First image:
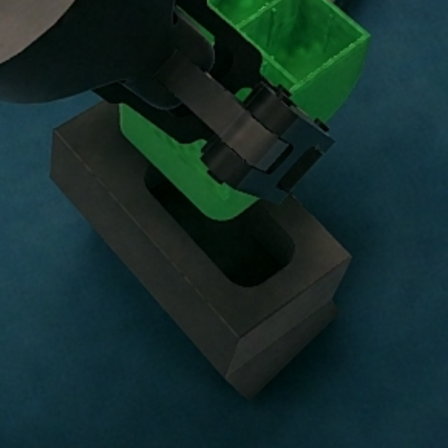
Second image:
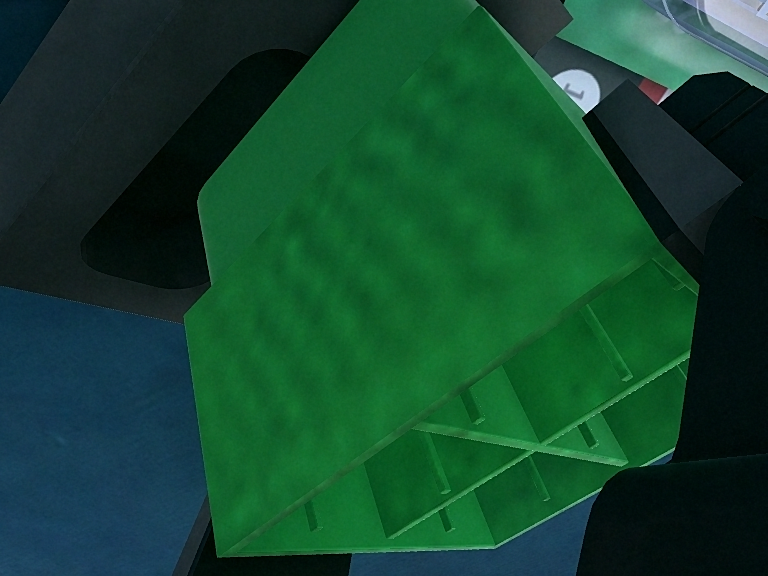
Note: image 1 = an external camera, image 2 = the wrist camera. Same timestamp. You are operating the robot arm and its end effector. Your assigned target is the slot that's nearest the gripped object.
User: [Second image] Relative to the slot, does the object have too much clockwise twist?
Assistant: No.

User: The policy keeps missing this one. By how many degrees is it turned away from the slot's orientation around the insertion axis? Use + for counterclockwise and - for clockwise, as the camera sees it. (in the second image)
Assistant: 2°

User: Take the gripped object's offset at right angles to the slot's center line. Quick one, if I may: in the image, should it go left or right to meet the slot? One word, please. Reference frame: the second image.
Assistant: left

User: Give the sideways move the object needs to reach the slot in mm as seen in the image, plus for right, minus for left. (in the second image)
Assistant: -23 mm

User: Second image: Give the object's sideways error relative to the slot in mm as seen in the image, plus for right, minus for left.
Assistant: +23 mm

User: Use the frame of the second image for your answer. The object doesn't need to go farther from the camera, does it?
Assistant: Yes, it does.

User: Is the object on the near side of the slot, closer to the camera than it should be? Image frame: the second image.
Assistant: Yes

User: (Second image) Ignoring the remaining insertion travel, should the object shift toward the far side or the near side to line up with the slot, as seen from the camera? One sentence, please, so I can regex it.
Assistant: It should shift toward the far side.

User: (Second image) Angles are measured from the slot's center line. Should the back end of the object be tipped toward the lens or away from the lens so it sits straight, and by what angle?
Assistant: Away from the lens, 5°

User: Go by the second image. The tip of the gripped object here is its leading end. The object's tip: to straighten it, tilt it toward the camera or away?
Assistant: Toward, by 5°.
